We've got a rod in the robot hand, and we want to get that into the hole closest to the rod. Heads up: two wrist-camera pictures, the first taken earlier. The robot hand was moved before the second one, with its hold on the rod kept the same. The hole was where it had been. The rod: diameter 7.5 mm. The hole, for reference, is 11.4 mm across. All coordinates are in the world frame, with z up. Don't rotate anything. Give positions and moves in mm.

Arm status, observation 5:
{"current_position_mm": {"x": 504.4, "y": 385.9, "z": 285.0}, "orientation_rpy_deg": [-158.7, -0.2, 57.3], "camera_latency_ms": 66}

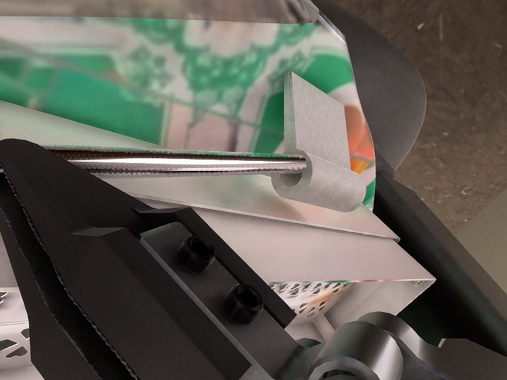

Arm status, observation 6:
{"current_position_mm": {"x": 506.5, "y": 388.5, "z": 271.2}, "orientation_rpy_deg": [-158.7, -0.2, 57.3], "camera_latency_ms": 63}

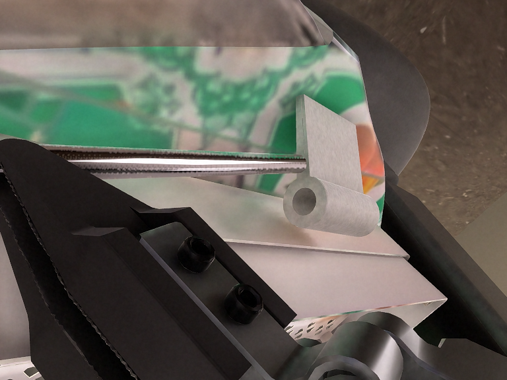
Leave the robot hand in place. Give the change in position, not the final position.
{"x": 0.0, "y": 0.0, "z": 0.0}
